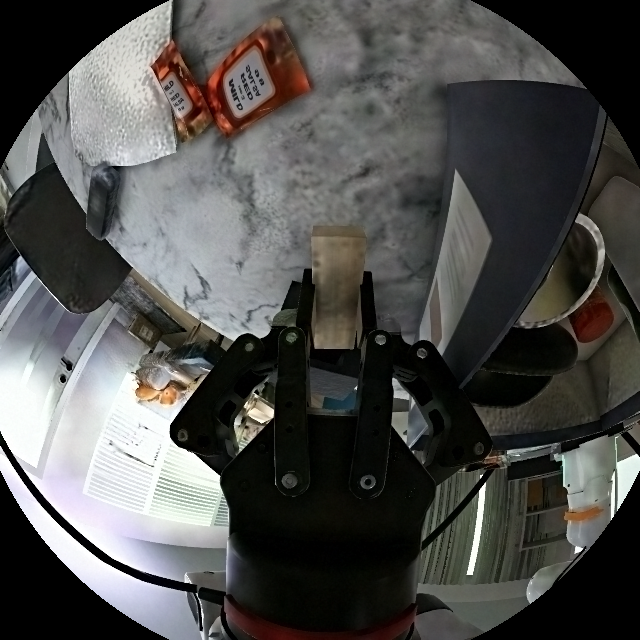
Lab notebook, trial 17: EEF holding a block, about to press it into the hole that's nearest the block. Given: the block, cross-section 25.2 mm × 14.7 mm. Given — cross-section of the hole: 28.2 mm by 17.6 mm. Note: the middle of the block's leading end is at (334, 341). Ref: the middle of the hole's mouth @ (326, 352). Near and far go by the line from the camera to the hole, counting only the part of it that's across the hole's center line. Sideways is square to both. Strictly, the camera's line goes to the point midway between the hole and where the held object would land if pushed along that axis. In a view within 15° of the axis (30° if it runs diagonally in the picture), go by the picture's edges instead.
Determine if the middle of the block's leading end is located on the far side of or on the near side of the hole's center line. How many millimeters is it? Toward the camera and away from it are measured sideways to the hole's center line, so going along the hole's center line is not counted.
near side, 6.1 mm

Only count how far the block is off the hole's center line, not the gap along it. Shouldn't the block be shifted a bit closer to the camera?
No

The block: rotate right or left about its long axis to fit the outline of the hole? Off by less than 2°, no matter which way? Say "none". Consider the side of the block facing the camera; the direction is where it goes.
left

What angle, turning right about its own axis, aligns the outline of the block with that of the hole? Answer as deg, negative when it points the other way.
-9

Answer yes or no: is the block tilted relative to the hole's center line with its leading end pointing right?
yes

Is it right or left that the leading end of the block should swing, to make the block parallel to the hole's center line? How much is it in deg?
left, 15°

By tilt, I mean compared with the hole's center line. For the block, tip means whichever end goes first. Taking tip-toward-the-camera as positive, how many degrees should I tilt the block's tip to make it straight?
-8 degrees

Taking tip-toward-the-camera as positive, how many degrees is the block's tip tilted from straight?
8 degrees
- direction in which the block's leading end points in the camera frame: [0.01, 0.74, 0.67]
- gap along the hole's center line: 27.7 mm
